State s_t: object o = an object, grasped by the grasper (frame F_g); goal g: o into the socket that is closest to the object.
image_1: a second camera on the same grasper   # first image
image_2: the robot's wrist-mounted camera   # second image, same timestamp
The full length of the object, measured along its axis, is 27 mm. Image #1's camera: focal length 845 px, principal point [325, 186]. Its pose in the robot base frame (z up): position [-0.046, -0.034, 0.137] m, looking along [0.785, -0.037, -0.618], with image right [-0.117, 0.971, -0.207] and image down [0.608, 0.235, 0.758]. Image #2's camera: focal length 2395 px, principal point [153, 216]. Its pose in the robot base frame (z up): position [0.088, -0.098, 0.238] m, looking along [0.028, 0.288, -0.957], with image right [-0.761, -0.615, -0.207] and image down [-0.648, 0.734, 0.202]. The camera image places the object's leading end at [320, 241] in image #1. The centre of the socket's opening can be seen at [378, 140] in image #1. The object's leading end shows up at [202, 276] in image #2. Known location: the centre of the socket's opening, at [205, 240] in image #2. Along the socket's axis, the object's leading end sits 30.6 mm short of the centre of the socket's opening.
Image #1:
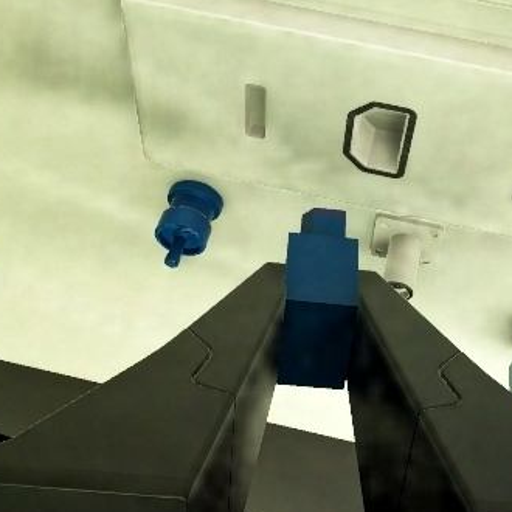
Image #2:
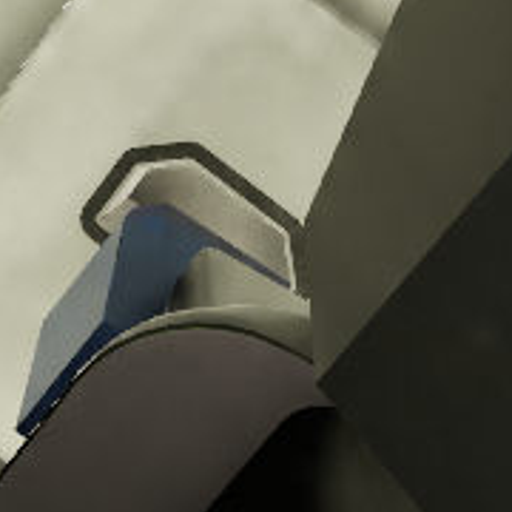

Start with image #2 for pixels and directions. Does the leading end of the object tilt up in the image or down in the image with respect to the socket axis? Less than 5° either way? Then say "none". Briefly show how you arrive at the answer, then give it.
Leading end at [202, 276]
10 mm back along its center line: [192, 336]
If it were straight, that would be at [179, 304]
The difference has a component of 32.6 px down in the image
At about 12.08 px/mm, that's 32.6 / 12.08 = 2.7 mm
Its rear end leans asin(2.7 / 10) = 16° that way, so its leading end points up in the image
Final answer: up
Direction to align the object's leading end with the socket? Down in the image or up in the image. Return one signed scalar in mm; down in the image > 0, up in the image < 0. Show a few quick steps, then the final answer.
Leading end at [202, 276], socket at [205, 240]
Gap along the axis ≈ 30.6 mm
Pushed straight in, it lands at [262, 204]
Its miss has a component of 37.9 px up in the image
Scale that way ≈ 10.11 px/mm
Offset = 37.9 / 10.11 = 3.7 mm
Final answer: 3.7
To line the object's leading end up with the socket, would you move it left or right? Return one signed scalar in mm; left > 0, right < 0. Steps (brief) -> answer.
Leading end at [202, 276], socket at [205, 240]
Gap along the axis ≈ 30.6 mm
Pushed straight in, it lands at [262, 204]
Its miss has a component of 56.6 px right
Scale that way ≈ 10.19 px/mm
Offset = 56.6 / 10.19 = 5.6 mm
Final answer: 5.6
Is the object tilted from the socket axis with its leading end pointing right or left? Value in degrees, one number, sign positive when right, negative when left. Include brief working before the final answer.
Leading end at [202, 276]
10 mm back along its center line: [192, 336]
If it were straight, that would be at [179, 304]
The difference has a component of 12.5 px right
At about 12.24 px/mm, that's 12.5 / 12.24 = 1.0 mm
Its rear end leans asin(1.0 / 10) = 6° that way, so its leading end points left
Final answer: -6
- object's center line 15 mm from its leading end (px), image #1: [317, 297]
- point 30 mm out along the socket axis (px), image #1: [351, 252]
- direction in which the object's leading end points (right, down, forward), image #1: [0.03, -0.61, 0.79]
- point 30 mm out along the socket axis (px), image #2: [139, 314]
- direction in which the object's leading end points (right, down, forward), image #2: [0.10, -0.46, 0.88]
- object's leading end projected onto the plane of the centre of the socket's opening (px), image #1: [350, 127]
